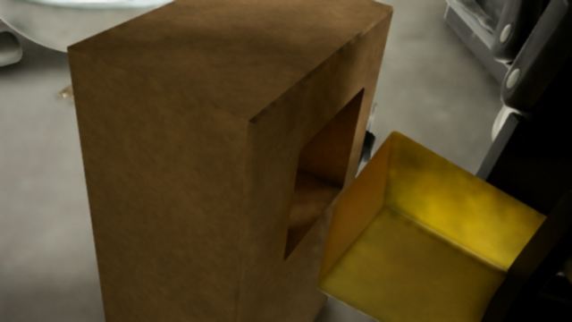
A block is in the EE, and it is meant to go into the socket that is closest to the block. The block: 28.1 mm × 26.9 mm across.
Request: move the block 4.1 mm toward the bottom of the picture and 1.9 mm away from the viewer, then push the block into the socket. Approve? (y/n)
No. That move goes the wrong way. Swing the block's back end 6 deg toward the top of the picture and 26 deg toward the viewer, pivoting on its leading end. Twist it 4 deg anticlockwise, as seen from its back end. Shift the block 4.1 mm toward the top of the picture and 1.9 mm away from the viewer. Then slide it straight in.
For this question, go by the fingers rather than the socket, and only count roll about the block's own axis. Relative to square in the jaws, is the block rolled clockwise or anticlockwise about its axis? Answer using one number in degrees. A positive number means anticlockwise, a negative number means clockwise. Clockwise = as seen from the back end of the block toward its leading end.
10
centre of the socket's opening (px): (324, 172)
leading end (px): (354, 206)
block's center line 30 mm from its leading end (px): (473, 271)
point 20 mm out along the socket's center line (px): (410, 208)
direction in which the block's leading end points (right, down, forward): [-0.87, -0.48, -0.11]
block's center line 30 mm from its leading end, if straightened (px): (495, 267)
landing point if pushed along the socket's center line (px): (315, 188)
